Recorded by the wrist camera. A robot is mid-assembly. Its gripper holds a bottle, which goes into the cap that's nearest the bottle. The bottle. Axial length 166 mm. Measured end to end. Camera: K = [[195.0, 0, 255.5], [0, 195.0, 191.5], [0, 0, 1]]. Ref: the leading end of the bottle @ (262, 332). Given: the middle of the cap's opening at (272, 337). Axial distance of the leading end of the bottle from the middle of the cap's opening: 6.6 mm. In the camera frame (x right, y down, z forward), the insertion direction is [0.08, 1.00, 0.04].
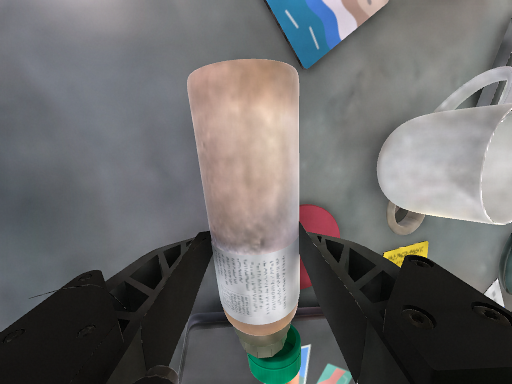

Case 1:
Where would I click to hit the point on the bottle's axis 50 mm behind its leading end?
(258, 275)
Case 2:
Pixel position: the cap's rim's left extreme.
(250, 339)
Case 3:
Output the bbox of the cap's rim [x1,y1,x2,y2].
[250, 321, 296, 357]
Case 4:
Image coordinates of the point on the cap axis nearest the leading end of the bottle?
(272, 328)
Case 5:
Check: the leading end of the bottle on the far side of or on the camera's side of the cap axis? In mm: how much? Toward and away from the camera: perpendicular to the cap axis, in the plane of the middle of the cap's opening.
Camera's side, 2 mm
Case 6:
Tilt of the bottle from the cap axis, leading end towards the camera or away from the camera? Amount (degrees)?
Away, 14°
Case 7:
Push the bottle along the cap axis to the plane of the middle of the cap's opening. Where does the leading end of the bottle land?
(263, 340)
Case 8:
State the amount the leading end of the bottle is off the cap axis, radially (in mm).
8 mm
